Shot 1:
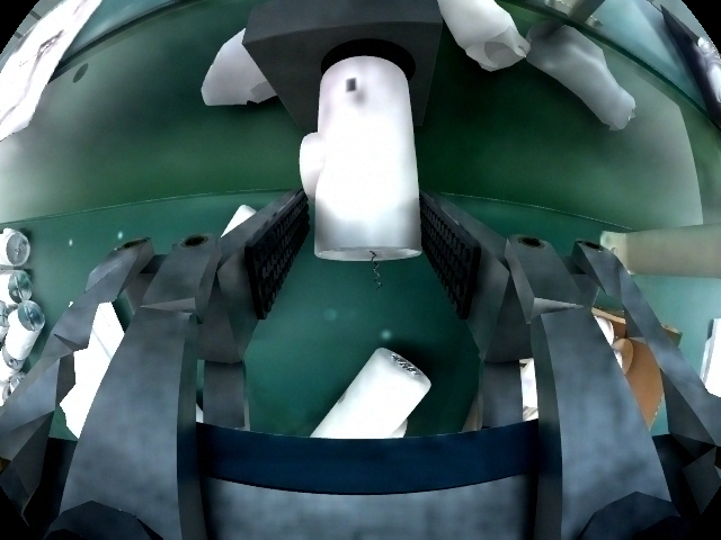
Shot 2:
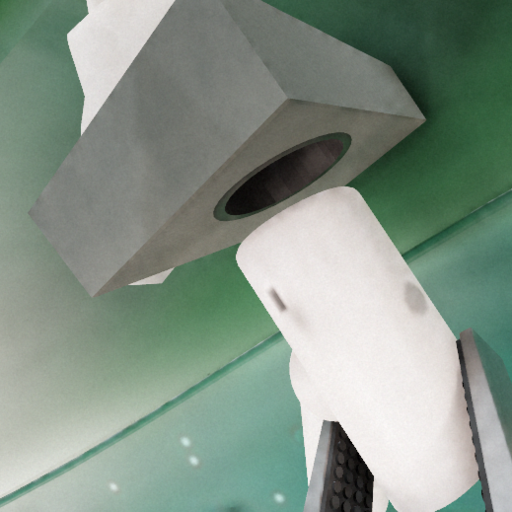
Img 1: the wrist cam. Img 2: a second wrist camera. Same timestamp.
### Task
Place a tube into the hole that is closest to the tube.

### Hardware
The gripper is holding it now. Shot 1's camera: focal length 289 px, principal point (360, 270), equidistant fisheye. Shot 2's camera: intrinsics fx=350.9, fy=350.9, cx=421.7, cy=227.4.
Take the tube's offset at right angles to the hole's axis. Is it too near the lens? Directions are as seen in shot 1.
Yes

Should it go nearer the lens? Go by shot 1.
No

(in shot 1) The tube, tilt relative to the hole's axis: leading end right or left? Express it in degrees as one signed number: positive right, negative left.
-1

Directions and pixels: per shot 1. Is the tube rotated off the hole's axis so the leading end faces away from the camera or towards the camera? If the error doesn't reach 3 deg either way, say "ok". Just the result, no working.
Away

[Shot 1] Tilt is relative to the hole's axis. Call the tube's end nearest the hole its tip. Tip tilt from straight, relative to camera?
5° away from the camera.
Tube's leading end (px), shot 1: (363, 82)
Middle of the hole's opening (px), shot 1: (368, 69)
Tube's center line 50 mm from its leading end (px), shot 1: (366, 164)
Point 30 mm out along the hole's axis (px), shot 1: (369, 111)
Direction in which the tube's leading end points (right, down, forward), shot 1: [-0.02, -1.00, 0.08]
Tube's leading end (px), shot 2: (297, 220)
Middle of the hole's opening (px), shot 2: (288, 178)
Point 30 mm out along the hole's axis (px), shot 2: (337, 248)
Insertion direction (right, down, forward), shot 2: [-0.57, -0.82, -0.05]
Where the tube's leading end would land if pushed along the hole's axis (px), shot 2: (271, 184)
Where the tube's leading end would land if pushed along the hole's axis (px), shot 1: (363, 62)
